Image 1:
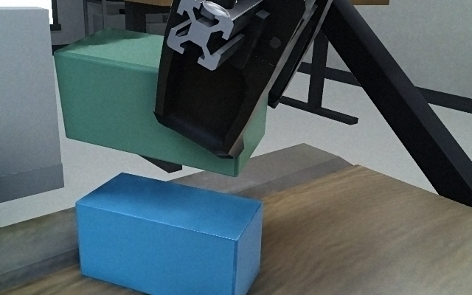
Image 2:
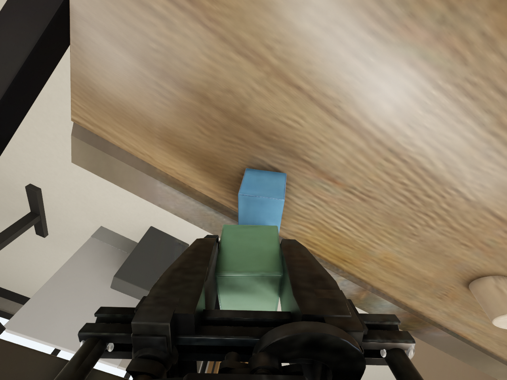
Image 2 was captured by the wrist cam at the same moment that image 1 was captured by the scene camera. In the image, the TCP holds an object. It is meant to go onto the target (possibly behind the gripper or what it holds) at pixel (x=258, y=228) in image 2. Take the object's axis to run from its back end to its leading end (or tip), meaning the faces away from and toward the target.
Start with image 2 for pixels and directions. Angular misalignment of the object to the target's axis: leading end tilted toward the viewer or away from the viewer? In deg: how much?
away, 4 degrees
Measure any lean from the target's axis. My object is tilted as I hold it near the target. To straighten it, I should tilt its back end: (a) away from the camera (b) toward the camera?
a
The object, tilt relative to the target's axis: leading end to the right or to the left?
left
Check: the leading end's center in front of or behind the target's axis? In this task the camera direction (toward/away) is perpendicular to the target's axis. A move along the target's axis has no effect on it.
behind
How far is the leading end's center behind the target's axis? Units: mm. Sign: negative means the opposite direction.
+2.5
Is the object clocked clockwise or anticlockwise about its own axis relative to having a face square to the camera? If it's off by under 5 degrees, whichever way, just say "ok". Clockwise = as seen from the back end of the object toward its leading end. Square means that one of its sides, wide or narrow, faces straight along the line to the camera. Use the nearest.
ok
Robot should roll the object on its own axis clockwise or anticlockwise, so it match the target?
clockwise
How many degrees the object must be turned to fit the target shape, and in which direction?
2° clockwise
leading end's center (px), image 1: (167, 136)
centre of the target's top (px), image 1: (171, 201)
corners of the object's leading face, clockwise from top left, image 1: (64, 138), (113, 103), (265, 134), (237, 179)
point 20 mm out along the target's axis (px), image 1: (171, 148)
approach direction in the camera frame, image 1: [-0.05, 0.94, 0.34]
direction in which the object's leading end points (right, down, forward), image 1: [-0.05, 0.86, 0.50]
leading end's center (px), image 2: (249, 259)
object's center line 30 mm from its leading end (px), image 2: (248, 309)
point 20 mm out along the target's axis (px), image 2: (253, 252)
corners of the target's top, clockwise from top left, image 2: (237, 193), (285, 200), (275, 257), (237, 250)
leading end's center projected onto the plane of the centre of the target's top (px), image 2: (255, 230)
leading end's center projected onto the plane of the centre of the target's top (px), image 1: (167, 198)
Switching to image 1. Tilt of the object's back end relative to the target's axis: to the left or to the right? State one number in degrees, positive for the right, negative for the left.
-1
